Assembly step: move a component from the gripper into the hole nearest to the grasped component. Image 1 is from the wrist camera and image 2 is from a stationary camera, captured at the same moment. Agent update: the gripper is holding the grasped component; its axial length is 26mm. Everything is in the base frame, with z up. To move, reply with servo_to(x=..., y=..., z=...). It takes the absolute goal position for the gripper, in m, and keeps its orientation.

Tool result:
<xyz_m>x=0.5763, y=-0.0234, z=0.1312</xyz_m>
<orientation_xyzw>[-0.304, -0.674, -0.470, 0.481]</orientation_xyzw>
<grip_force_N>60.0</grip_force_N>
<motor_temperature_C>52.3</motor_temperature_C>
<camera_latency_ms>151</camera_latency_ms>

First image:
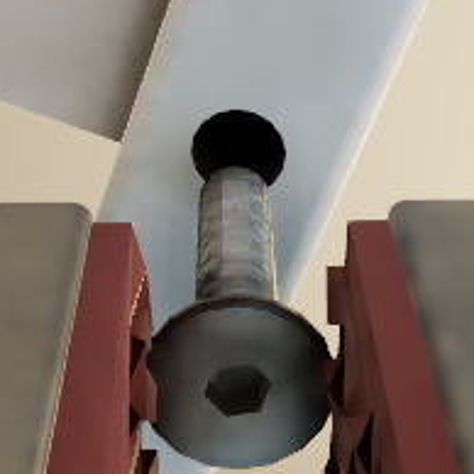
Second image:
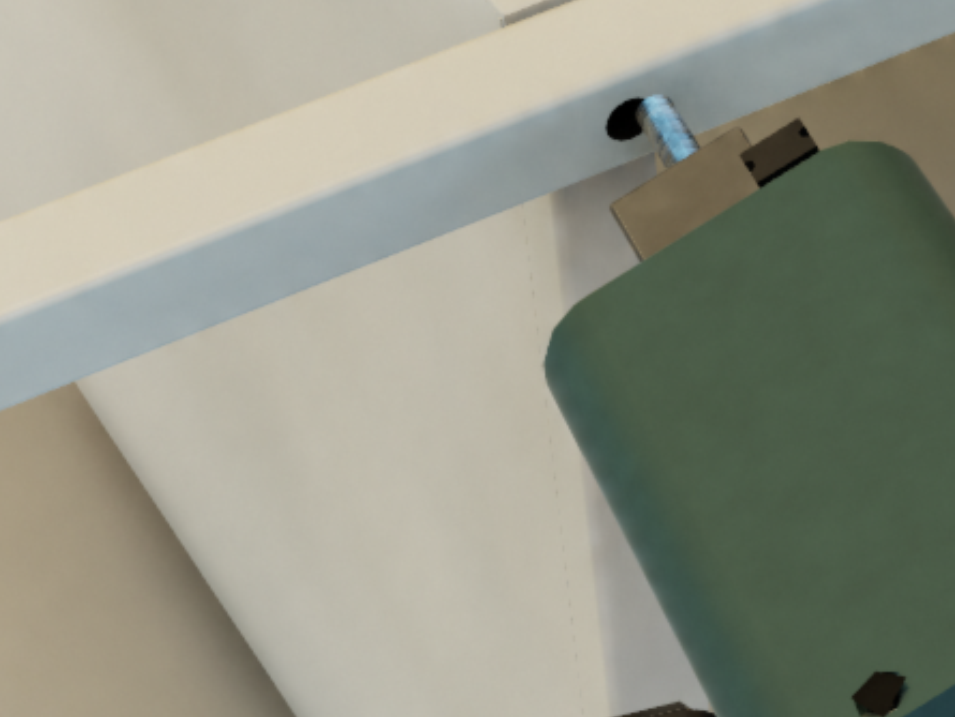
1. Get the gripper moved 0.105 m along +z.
servo_to(x=0.5763, y=-0.0234, z=0.2362)
